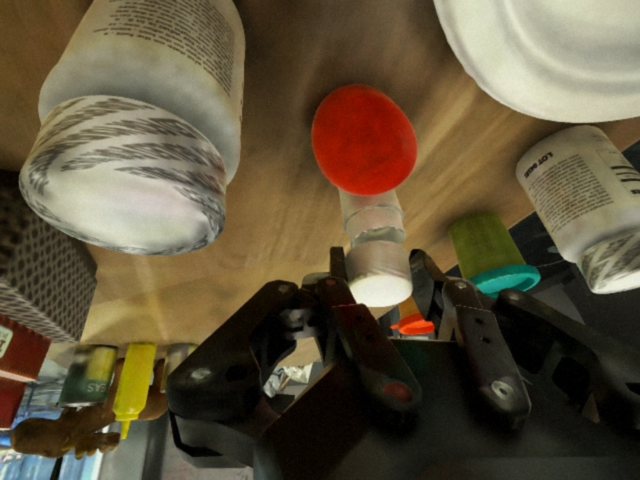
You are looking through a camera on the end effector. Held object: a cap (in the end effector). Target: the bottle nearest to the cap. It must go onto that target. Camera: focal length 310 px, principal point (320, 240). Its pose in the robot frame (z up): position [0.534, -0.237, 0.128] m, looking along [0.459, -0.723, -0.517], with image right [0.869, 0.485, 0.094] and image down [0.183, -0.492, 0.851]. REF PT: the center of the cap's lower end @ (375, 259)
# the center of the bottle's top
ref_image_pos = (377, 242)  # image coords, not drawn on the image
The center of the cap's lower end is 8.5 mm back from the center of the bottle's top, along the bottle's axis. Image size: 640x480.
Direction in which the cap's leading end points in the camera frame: [0.02, -0.78, 0.62]
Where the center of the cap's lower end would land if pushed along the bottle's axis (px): (373, 245)
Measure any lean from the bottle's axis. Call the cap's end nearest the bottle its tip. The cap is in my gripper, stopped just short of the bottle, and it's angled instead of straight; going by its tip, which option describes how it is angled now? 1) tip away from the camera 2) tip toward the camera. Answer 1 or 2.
1
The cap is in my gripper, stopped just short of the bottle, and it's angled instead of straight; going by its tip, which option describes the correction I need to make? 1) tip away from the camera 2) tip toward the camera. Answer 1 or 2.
2
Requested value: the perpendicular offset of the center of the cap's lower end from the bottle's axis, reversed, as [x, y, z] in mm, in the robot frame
[0.1, 4.0, 0.0]
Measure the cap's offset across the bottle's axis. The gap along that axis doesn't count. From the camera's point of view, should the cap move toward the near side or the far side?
Toward the near side.
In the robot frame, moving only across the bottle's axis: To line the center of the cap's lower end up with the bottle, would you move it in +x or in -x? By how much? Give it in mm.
0 mm
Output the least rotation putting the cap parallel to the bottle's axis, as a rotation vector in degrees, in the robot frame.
[3, 9, 0]
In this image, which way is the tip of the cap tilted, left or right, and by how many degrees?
Right, 5 degrees
